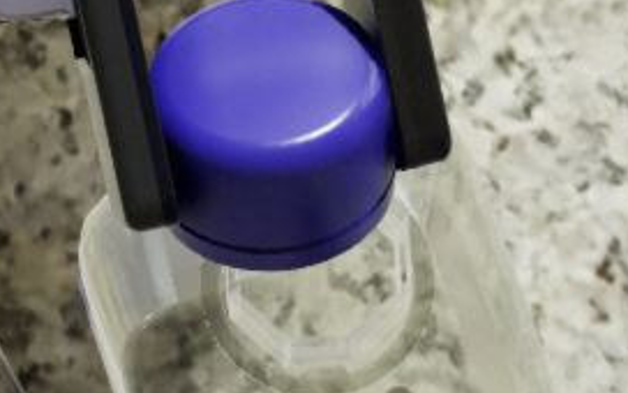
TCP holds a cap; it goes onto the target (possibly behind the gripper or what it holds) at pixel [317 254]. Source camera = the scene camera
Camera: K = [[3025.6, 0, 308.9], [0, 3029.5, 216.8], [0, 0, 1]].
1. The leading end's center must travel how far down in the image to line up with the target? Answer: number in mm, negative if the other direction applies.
7.7
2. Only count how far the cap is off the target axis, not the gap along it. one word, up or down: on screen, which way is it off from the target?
up
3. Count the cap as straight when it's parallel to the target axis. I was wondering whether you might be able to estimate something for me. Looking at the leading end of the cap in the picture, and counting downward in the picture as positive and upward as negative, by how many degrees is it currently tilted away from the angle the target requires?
+29°
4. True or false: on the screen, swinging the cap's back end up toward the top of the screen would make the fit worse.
True
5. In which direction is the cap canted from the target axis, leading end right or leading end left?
right
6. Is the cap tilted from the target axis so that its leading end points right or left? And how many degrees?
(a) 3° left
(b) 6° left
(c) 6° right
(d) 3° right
d
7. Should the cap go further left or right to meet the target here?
right
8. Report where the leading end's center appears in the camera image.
(274, 179)
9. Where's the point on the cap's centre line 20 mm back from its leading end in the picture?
(264, 68)
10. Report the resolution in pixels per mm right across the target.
7.8
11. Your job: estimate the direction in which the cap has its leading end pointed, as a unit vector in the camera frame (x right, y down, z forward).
[0.05, 0.66, 0.75]
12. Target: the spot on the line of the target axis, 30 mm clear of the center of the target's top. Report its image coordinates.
(317, 204)
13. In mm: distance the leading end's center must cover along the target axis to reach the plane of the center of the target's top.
Hard to tell from nearly end-on: probably 0 to 26 mm. A look from the side would help.
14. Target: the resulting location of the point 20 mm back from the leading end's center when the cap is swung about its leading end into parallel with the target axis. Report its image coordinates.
(272, 142)
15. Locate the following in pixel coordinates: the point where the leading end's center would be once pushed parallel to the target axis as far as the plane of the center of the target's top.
(275, 195)
